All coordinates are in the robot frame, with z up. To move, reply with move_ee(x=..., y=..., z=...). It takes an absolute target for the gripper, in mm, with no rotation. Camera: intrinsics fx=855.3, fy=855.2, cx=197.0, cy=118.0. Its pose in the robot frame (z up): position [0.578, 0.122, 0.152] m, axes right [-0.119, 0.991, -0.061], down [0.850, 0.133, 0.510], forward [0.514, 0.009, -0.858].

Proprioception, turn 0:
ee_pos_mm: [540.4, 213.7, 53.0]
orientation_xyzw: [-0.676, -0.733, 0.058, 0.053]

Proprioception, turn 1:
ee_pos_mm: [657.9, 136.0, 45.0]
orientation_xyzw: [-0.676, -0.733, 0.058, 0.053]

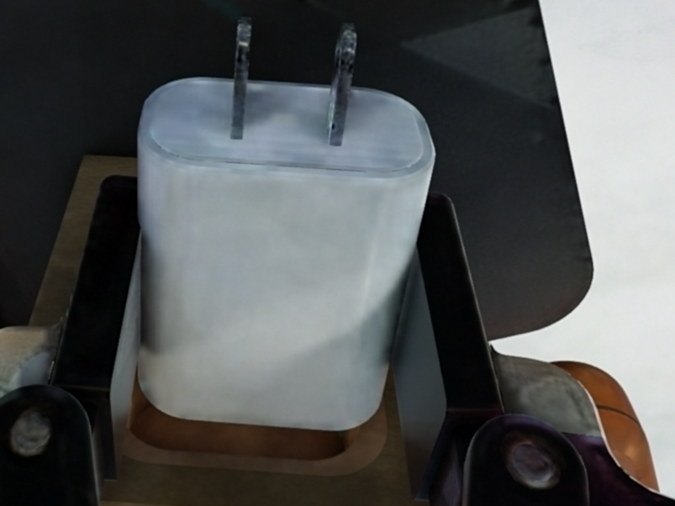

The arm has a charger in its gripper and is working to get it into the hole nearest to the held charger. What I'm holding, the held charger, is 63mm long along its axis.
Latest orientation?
[-0.676, -0.733, 0.058, 0.053]
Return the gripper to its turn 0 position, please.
move_ee(x=540.4, y=213.7, z=53.0)
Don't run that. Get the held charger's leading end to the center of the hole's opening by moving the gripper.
move_ee(x=666.4, y=134.2, z=43.2)
